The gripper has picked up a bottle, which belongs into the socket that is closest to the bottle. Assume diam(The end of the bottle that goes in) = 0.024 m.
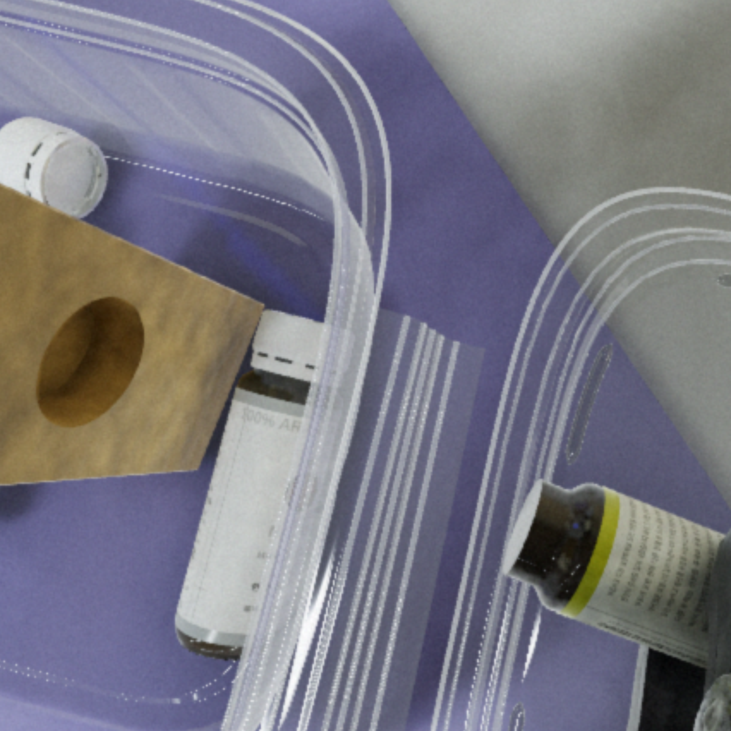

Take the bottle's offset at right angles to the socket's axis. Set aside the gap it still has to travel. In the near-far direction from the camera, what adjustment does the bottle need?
Move it nearer the camera.
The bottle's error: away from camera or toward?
Away from the camera.
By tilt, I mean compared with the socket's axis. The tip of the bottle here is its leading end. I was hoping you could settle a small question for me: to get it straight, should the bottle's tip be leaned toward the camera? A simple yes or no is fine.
No
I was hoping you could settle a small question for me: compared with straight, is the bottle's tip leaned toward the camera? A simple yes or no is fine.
Yes
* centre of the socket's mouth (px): [94, 362]
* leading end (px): [522, 526]
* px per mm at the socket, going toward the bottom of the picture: 5.7
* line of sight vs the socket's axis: 56°
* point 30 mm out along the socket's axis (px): [247, 421]
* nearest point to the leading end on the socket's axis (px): [521, 527]
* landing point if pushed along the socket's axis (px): [111, 366]
